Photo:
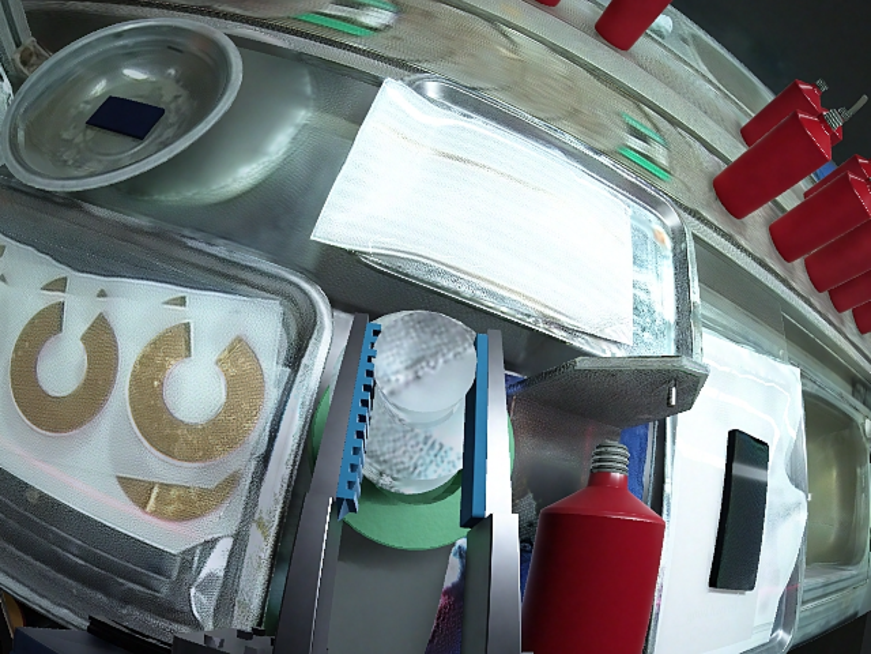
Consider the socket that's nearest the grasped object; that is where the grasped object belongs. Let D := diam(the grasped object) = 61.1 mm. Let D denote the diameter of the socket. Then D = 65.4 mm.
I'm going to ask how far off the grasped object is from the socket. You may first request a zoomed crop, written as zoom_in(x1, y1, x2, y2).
zoom_in(290, 190, 720, 620)
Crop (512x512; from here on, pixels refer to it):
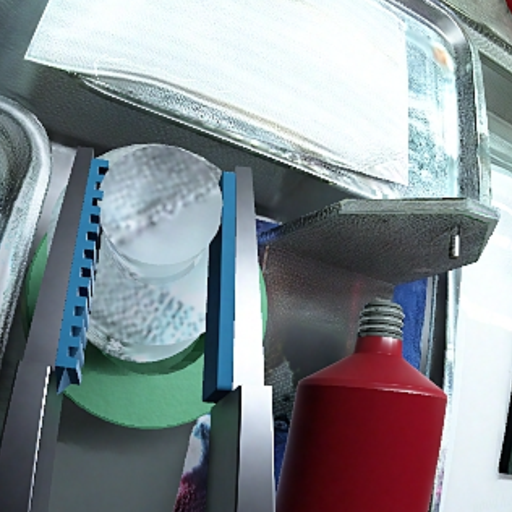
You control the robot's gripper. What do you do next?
Tilt the grasped object's tail end 7° down in the image and 12° away from the camera, pivoting on its leading end. Move the grasped object 7.6 mm down in the image and 8.0 mm away from the camera. Then push it straight in.
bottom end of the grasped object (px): (141,288)
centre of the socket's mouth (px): (154,302)
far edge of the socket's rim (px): (217,278)
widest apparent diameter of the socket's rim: 145 px
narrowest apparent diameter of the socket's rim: 139 px
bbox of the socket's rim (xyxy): [81, 231, 222, 375]
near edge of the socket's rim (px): (86,327)
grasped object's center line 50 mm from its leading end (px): (147,262)
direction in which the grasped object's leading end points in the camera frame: [-0.09, 0.39, 0.91]
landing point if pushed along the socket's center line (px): (132,292)
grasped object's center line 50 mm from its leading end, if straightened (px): (183,269)
